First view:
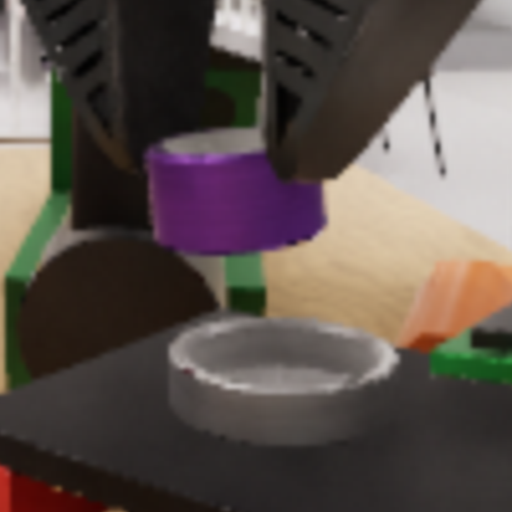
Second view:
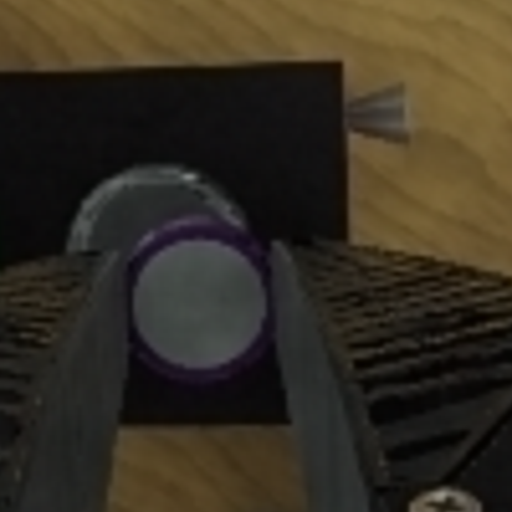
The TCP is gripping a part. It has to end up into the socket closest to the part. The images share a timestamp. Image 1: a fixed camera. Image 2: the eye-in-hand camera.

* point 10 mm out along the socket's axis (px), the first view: [284, 257]
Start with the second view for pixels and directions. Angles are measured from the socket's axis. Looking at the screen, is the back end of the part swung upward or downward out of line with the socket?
upward
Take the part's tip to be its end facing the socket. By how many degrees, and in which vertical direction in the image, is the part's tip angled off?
3° down
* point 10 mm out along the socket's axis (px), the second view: [143, 272]
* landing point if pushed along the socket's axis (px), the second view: [210, 275]
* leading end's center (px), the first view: [241, 235]
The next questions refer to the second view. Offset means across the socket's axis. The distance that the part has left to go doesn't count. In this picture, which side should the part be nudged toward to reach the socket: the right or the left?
It should be nudged toward the left.
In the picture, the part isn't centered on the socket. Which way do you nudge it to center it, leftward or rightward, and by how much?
Leftward, 7 mm
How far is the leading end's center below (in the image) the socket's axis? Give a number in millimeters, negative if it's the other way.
2
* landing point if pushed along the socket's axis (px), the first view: [240, 333]
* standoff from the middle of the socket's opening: 11 mm
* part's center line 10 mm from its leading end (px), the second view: [199, 304]
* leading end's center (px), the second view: [199, 291]
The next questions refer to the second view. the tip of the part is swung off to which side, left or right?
left
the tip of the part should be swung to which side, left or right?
right
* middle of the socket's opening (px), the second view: [156, 259]
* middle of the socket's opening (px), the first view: [283, 351]
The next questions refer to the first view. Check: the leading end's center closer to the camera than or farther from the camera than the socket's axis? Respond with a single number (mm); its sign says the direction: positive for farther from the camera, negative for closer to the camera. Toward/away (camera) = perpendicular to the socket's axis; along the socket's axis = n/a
5
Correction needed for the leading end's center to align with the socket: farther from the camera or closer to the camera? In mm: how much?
5 mm closer
